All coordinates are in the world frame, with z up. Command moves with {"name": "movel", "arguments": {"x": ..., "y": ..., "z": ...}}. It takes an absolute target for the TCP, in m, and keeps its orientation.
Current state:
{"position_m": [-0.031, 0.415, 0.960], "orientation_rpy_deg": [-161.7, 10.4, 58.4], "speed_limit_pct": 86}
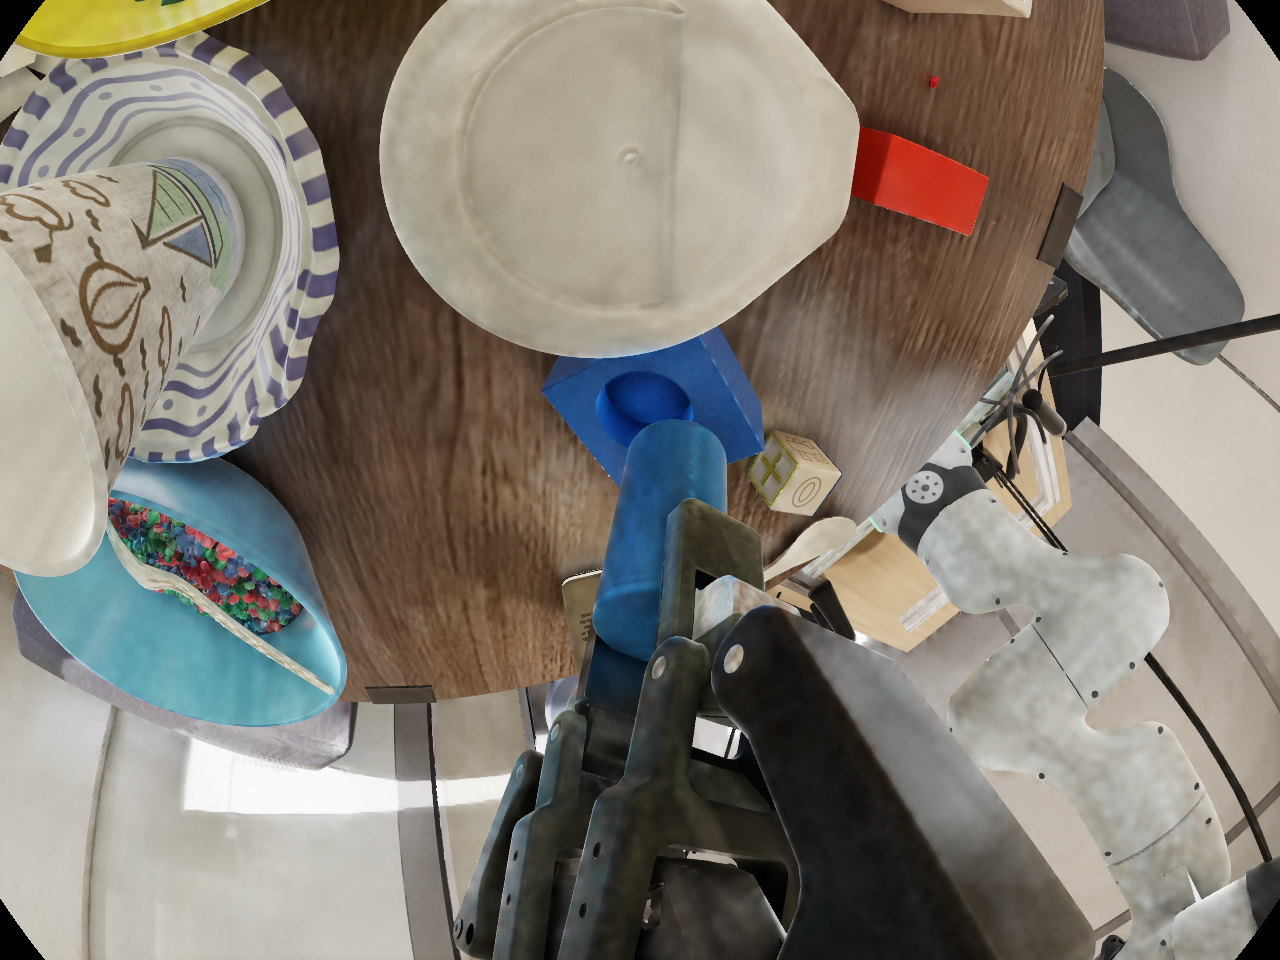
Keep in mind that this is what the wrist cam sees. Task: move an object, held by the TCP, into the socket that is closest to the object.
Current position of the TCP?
[-0.031, 0.415, 0.960]
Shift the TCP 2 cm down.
{"name": "movel", "arguments": {"x": -0.031, "y": 0.415, "z": 0.940}}
